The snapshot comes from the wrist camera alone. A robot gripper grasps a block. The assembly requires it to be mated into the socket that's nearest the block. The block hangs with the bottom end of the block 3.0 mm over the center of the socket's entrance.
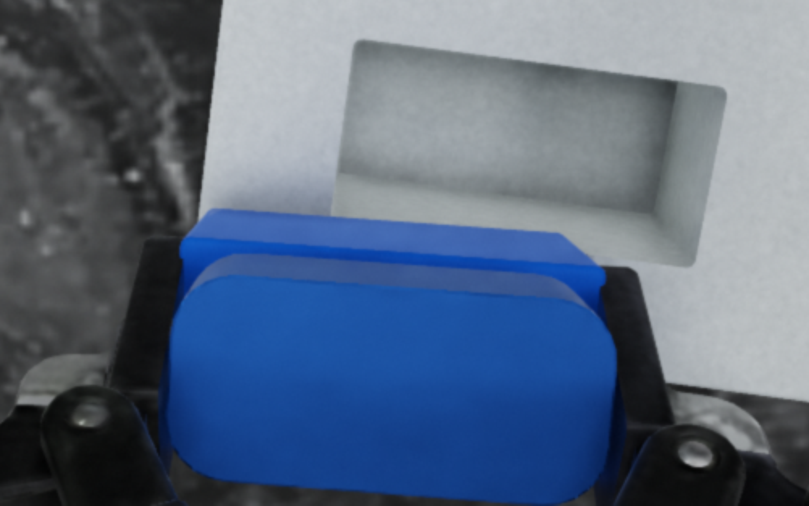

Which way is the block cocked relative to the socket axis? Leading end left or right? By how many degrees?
Left, 3°
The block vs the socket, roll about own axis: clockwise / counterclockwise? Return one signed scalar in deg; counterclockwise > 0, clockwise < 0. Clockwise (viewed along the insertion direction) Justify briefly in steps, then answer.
Across its leading end, its midline runs from (200, 295) to (559, 321)
Matched to the socket, that would run from (201, 284) to (558, 333)
So it's rolled about 4° counterclockwise
So: 4
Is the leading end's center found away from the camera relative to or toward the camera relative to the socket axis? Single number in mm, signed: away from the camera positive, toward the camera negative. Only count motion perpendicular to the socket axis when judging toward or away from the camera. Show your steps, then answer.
Leading end at (379, 308), socket at (526, 154)
Gap along the axis ≈ 3.0 mm
Pushed straight in, it lands at (379, 303)
Its miss has a component of 116.4 px away from the camera
Scale that way ≈ 5.49 px/mm
Offset = 116.4 / 5.49 = 21.2 mm
So: 21.2
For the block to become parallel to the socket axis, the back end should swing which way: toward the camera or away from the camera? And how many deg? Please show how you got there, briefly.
If it were straight, the block would be seen about 19° from end-on
It's seen about 11° from end-on
Its back end leans 19 - 11 = 8° toward the camera, so its leading end points away from the camera
So: Away, 8°
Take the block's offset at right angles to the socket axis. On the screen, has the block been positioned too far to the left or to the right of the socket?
It has been positioned too far to the left.
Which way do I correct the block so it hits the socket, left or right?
right
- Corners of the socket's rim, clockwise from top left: (354, 38), (728, 87), (694, 268), (329, 219)
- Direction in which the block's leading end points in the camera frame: [0.03, -0.05, 1.00]
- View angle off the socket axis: 15°
